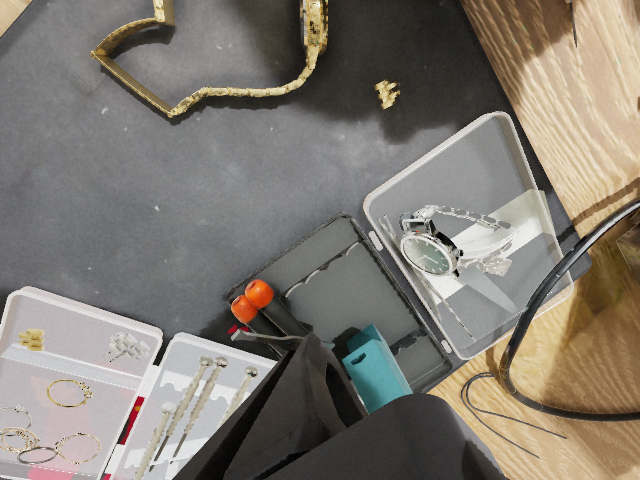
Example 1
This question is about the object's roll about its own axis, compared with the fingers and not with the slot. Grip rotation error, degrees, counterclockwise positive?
+12°
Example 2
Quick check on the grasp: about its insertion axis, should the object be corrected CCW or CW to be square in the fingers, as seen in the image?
CW
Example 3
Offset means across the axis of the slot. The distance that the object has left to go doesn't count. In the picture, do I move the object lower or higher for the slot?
Move it lower in the picture.
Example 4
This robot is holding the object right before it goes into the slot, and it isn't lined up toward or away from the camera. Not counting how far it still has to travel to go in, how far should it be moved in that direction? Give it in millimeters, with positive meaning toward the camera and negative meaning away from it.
+8.2 mm
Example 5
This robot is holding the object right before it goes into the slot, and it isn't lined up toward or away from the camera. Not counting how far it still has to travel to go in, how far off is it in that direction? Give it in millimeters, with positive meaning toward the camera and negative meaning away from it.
-8.2 mm
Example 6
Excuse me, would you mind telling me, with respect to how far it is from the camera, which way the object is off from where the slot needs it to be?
Too far from the camera
